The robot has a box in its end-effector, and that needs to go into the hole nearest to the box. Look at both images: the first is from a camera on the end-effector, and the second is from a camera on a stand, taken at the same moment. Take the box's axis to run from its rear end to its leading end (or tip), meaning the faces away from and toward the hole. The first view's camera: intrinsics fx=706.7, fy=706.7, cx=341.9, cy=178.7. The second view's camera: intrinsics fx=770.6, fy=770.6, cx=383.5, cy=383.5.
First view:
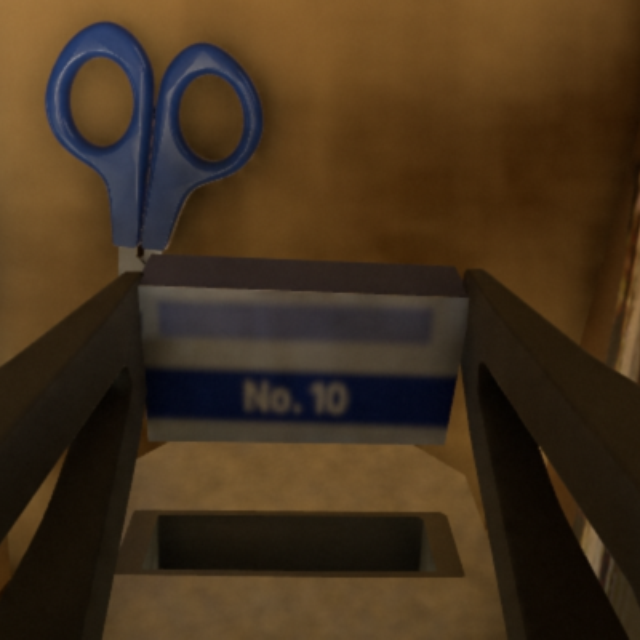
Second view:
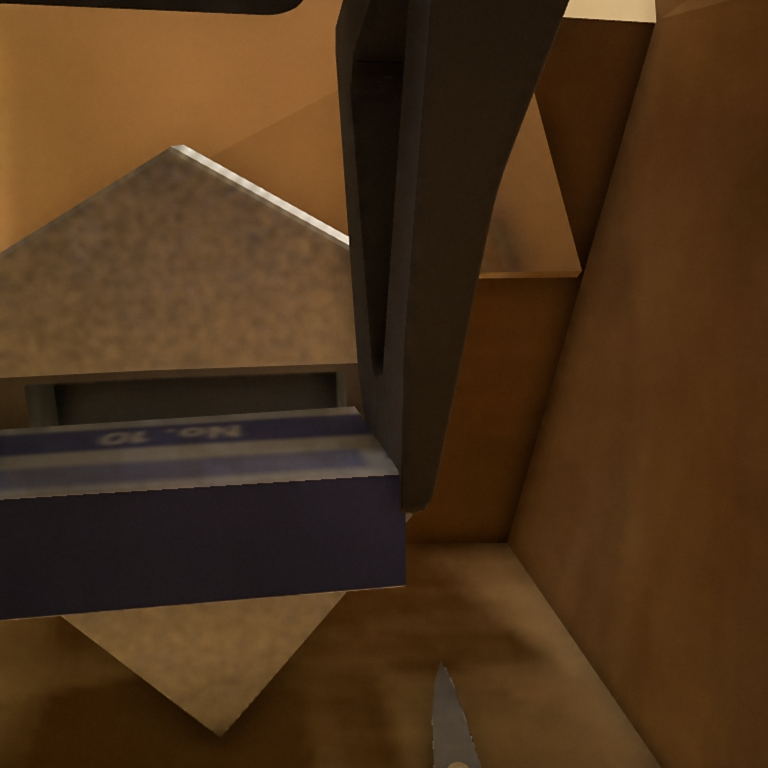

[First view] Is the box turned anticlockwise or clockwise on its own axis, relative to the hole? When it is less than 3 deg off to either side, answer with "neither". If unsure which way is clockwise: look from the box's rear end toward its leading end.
neither
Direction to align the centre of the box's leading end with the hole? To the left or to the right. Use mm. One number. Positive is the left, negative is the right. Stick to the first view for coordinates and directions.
0
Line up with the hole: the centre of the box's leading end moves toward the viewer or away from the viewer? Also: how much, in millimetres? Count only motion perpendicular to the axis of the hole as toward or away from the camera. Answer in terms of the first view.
3 mm away
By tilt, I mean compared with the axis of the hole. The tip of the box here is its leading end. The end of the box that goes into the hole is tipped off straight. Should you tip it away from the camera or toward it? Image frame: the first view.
toward
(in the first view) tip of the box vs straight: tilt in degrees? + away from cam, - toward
+4.5°
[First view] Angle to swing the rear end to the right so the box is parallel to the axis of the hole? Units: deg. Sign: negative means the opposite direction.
-0.4
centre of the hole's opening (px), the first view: (291,542)
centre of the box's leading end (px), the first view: (299,421)
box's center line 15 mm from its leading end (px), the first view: (303,343)
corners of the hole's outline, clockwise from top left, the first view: (157,514), (422,516), (436,571), (140,571)
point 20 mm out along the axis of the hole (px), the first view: (295,443)
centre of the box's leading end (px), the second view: (175,463)
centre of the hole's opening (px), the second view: (193,418)
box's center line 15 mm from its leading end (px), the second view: (162,506)
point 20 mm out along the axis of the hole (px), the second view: (184,466)
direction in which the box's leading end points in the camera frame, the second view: [-0.16, -0.23, 0.96]
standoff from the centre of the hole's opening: 26 mm
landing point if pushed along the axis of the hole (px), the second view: (189,400)
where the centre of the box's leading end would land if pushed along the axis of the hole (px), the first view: (293,554)
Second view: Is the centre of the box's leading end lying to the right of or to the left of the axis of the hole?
left
